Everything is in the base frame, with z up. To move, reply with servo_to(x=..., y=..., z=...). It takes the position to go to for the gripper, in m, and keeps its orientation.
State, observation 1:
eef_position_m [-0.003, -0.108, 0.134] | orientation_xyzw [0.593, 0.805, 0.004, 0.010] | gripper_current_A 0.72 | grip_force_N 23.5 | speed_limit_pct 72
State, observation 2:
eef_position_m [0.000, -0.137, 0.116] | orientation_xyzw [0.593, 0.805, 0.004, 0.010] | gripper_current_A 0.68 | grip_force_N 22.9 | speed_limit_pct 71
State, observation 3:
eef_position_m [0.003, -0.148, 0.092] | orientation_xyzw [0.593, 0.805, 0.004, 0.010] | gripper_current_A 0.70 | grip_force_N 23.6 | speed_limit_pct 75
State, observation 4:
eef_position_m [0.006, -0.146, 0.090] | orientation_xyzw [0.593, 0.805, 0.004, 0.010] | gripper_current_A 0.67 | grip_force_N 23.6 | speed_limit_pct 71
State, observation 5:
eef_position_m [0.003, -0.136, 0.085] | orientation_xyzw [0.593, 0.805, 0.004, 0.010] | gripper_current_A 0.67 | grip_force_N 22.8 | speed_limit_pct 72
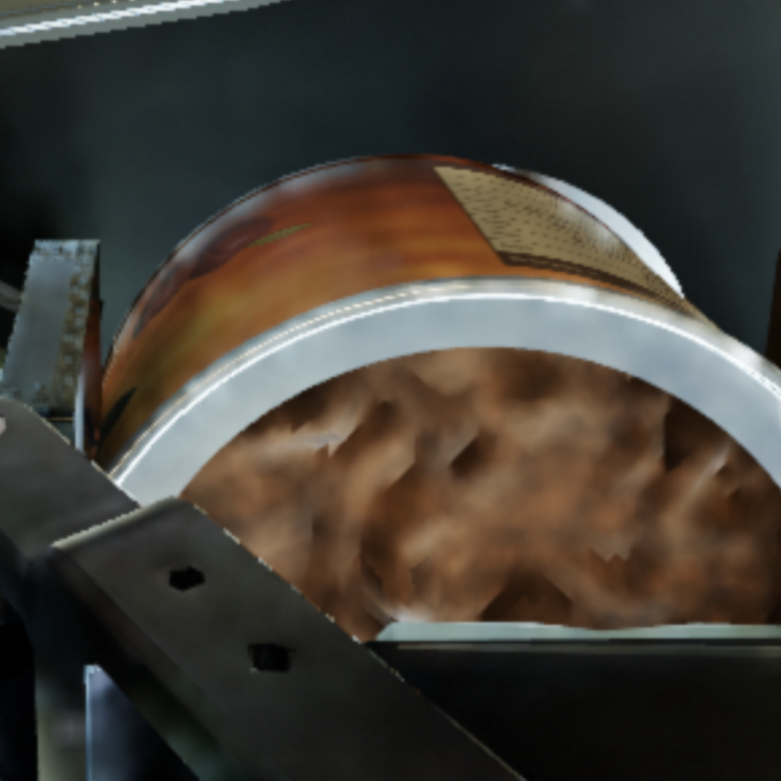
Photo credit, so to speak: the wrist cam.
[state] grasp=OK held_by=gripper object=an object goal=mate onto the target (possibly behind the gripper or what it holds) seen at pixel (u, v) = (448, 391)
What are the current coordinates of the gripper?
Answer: [0.003, -0.136, 0.085]
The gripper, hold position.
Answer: servo_to(x=0.003, y=-0.136, z=0.085)
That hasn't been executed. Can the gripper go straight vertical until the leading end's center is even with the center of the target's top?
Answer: servo_to(x=0.003, y=-0.136, z=0.073)
